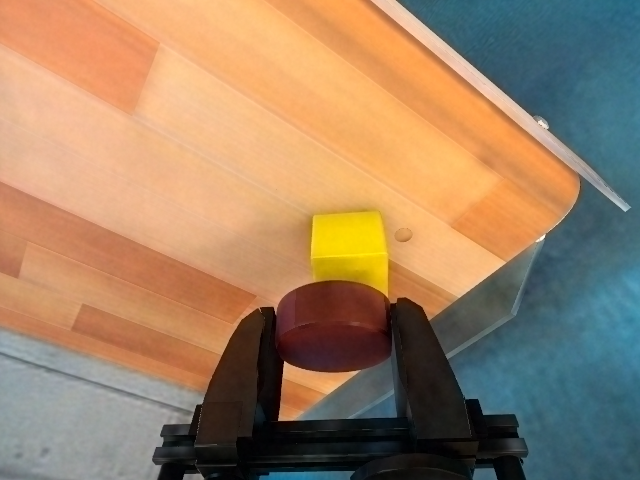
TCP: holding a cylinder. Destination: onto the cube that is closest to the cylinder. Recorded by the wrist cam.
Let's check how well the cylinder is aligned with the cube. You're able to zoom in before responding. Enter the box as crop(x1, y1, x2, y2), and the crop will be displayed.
crop(250, 180, 480, 410)
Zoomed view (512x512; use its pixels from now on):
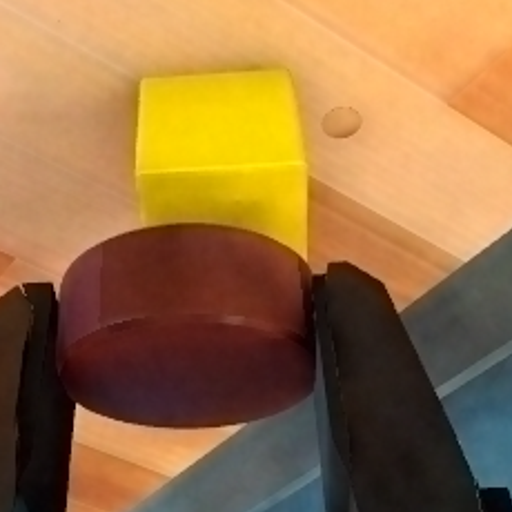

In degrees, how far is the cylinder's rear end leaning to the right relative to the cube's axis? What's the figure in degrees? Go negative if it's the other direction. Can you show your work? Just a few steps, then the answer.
Leading end at (187, 287)
10 mm back along its center line: (188, 343)
If it were straight, that would be at (188, 336)
The difference has a component of 0.3 px to the right
At about 6.32 px/mm, that's 0.3 / 6.32 = 0.0 mm
Its rear end leans asin(0.0 / 10) = 0° that way
Final answer: 0

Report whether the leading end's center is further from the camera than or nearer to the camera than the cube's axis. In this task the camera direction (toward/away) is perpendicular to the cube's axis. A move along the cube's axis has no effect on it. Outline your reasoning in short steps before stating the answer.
Leading end at (187, 287), cube at (224, 230)
Gap along the axis ≈ 14.9 mm
Pushed straight on, it lands at (186, 223)
Its miss has a component of 8.1 px nearer to the camera
Scale that way ≈ 3.93 px/mm
Offset = 8.1 / 3.93 = 2.1 mm
Final answer: nearer

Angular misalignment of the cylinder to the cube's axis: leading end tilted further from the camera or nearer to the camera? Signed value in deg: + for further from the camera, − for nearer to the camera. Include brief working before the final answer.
Leading end at (187, 287)
10 mm back along its center line: (188, 343)
If it were straight, that would be at (188, 336)
The difference has a component of 8.1 px further from the camera
At about 3.95 px/mm, that's 8.1 / 3.95 = 2.1 mm
Its rear end leans asin(2.1 / 10) = 12° that way, so its leading end points nearer to the camera
Final answer: -12

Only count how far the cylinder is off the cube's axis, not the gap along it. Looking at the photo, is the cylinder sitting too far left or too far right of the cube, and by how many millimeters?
Too far left, 6.8 mm

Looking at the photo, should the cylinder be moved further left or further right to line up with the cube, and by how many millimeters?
Further right, 6.8 mm

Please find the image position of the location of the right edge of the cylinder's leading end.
(314, 283)

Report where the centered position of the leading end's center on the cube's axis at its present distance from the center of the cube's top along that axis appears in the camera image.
(228, 294)
